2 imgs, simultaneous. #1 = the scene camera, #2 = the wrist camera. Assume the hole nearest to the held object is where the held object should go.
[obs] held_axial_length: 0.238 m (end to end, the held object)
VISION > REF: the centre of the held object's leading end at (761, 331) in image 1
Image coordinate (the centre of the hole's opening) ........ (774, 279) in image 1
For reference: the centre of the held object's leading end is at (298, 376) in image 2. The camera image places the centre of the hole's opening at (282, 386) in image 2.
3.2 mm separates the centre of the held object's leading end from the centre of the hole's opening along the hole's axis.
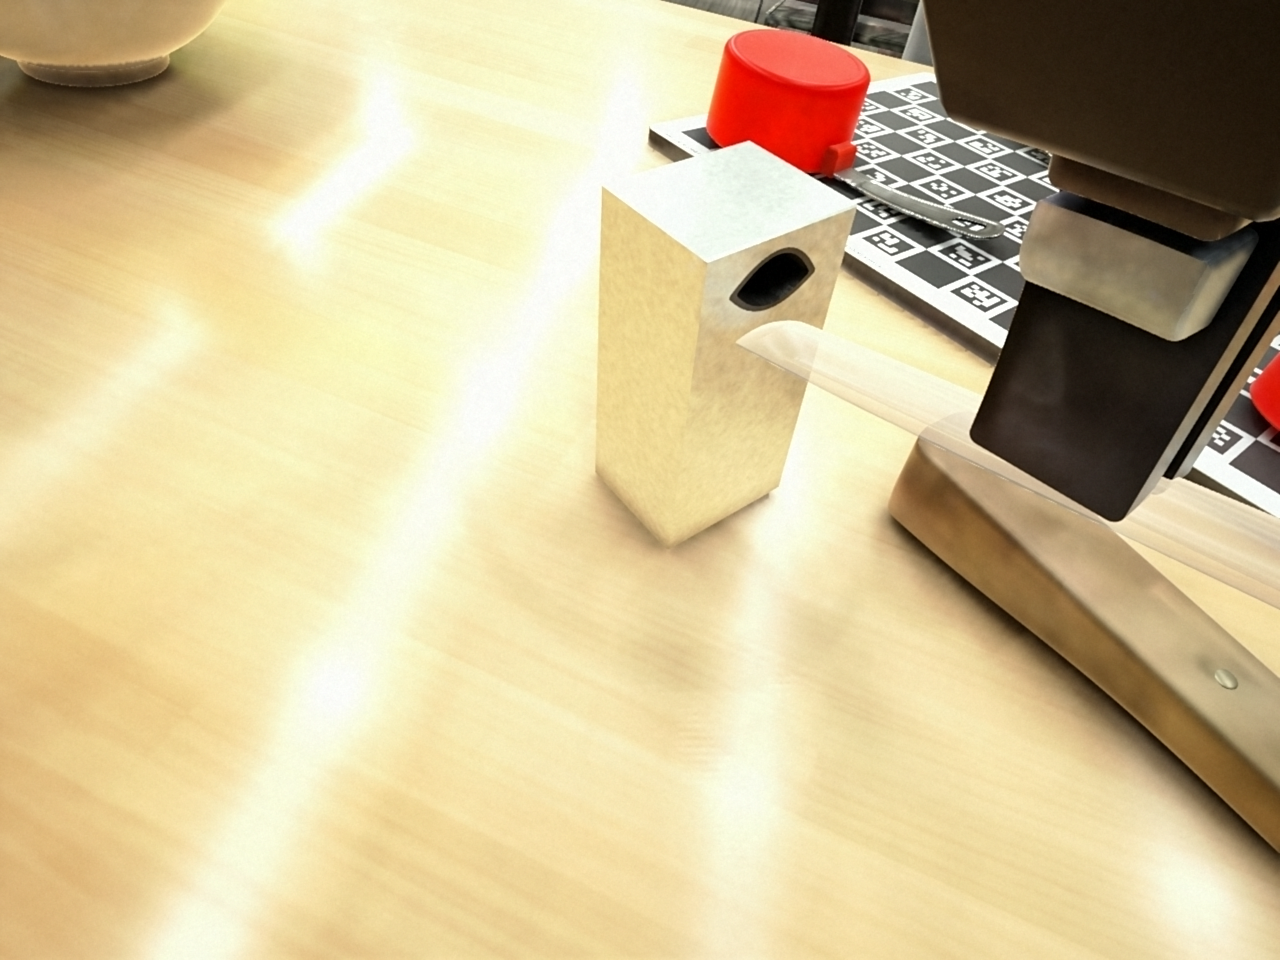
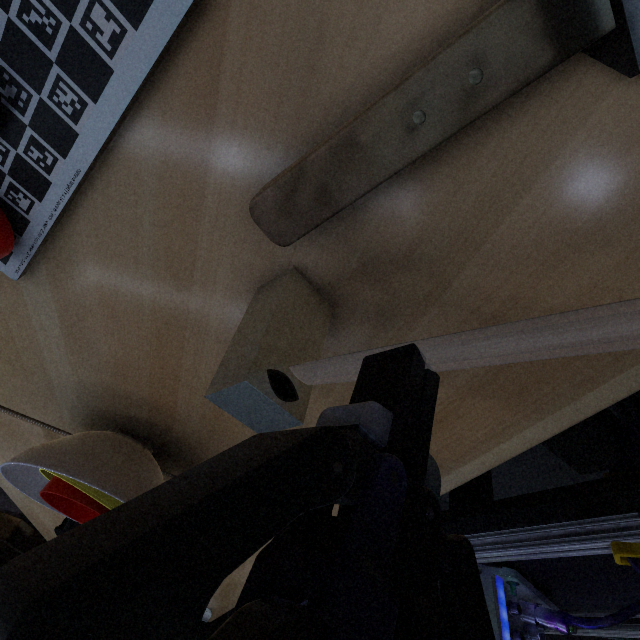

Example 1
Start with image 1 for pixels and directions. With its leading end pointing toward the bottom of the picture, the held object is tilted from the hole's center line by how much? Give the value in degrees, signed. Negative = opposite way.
10

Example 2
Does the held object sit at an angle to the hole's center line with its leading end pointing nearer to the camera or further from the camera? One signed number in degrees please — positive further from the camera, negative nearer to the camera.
7

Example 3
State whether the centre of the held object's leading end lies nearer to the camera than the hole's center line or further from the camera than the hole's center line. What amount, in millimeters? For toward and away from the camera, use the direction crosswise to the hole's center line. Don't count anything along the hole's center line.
Further, 1.8 mm

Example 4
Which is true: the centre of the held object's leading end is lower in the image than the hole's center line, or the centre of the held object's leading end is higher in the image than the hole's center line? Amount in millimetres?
Lower, 8.5 mm

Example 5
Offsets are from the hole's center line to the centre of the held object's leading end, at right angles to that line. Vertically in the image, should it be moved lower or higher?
Higher
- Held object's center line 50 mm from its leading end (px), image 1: (1018, 445)
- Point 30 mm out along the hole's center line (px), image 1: (903, 370)
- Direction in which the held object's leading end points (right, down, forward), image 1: [-0.62, -0.44, 0.65]
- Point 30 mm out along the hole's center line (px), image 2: (334, 368)
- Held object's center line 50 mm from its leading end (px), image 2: (384, 363)
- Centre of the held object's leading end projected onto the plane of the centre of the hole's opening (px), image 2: (293, 377)
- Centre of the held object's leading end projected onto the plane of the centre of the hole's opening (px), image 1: (750, 322)

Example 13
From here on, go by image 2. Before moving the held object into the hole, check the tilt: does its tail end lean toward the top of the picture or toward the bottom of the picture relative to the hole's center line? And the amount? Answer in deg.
Down, 7°

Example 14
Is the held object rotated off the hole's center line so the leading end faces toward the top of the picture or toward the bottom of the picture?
Up

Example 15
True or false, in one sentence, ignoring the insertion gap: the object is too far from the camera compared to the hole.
True, it is too far from the camera.

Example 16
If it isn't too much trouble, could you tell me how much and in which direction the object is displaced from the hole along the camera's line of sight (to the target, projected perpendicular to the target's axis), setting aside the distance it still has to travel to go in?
8.5 mm away from the camera
